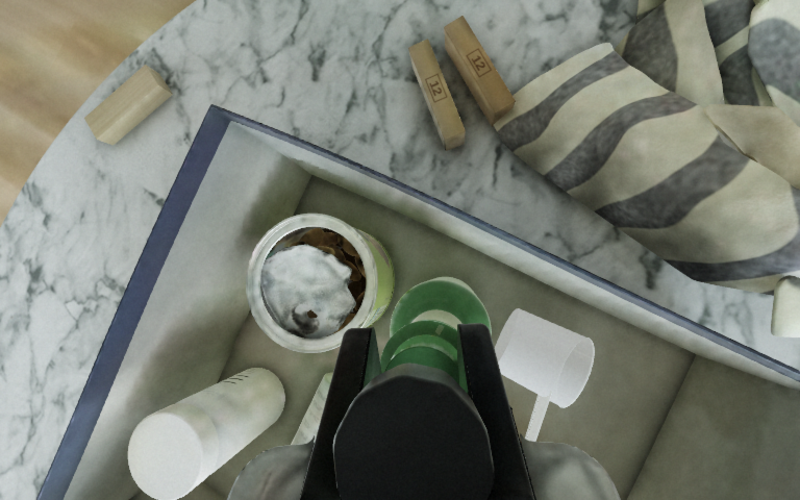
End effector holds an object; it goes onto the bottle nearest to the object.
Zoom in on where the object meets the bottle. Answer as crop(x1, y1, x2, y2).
crop(250, 210, 540, 500)
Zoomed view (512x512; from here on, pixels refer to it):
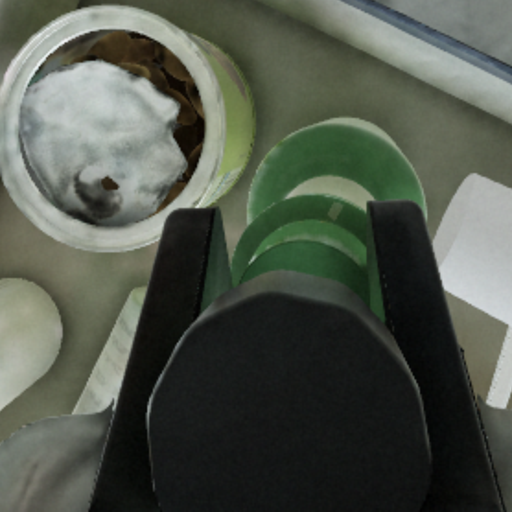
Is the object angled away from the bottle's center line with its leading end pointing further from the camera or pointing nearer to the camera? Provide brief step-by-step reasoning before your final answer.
If it were straight, the object would be seen about 25° from end-on
It's seen about 17° from end-on
Its tail end leans 25 - 17 = 8° nearer to the camera, so its leading end points further from the camera
Final answer: Further
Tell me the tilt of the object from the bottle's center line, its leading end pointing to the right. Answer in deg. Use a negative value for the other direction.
-2
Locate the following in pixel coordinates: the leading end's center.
(292, 385)
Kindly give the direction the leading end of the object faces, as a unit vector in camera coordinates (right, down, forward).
[0.10, 0.17, 0.98]
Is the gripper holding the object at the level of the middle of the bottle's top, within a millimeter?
No
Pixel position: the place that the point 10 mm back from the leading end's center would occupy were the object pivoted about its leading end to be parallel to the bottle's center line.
(278, 437)
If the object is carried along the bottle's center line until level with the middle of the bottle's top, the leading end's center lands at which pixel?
(312, 313)
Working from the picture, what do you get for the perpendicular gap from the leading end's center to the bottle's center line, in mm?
1.0 mm
